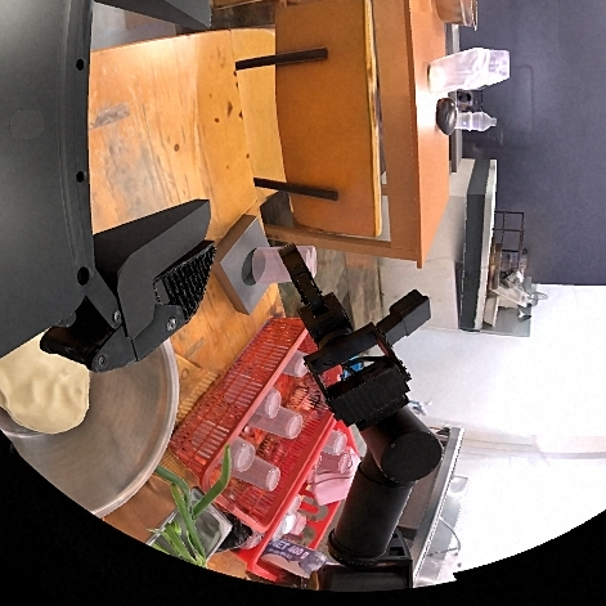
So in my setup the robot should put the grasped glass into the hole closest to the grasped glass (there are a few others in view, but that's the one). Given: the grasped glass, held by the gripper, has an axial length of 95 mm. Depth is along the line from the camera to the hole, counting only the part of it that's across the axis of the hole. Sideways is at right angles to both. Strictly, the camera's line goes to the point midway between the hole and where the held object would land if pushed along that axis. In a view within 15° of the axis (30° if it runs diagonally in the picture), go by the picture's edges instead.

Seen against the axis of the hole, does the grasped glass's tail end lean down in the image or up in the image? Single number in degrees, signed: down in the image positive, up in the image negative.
-15.4
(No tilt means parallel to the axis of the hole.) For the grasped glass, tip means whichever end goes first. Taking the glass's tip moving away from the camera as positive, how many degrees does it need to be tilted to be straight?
11.4°
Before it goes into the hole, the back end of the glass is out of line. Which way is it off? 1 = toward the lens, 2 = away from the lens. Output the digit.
2
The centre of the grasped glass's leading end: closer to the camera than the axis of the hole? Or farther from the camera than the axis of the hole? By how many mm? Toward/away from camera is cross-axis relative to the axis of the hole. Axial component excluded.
Hard to tell from this view: probably between 16.0 mm closer and 0.0 mm. I'd look again from closer, or from another side.
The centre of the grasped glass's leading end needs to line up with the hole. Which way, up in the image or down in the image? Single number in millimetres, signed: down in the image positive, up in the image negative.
3.5
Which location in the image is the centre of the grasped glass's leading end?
(259, 265)
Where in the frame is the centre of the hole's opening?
(254, 266)
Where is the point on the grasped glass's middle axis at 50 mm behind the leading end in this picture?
(288, 264)
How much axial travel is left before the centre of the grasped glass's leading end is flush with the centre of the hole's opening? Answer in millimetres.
Can't tell exactly at this size: roughly 0 to 61 mm. A closer look would help.
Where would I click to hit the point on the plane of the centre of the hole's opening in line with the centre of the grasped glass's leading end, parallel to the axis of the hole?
(252, 264)
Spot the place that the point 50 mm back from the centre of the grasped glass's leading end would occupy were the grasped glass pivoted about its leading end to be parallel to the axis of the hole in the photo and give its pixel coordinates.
(284, 271)
